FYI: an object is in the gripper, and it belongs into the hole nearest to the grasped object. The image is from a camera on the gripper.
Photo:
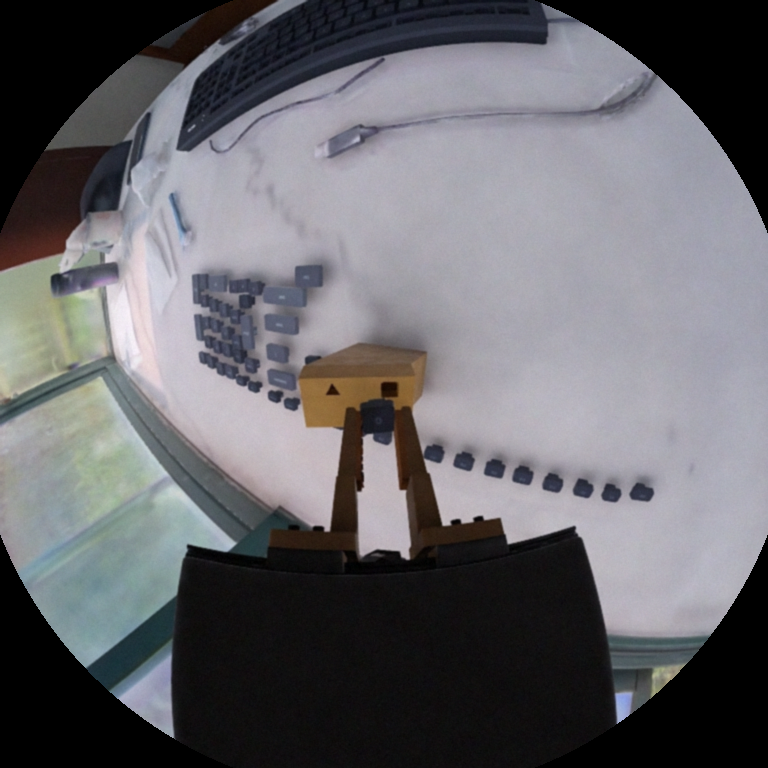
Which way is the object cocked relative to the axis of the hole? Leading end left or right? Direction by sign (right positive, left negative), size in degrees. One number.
0

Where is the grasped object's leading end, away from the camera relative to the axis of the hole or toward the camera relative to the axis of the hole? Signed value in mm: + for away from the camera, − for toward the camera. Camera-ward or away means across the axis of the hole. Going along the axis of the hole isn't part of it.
-2.0

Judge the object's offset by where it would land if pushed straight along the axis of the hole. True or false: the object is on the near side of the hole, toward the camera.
True

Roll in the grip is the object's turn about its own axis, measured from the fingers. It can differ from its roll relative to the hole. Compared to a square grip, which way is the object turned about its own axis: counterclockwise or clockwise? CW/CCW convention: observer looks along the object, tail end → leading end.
Counterclockwise
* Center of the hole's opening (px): (389, 390)
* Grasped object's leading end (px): (377, 406)
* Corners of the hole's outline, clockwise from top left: (381, 382), (399, 382), (398, 397), (381, 397)
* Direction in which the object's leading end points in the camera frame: [-0.07, -0.49, 0.87]
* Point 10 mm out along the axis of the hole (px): (391, 399)
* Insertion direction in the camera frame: [-0.07, -0.48, 0.87]
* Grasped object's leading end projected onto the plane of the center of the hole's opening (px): (375, 388)
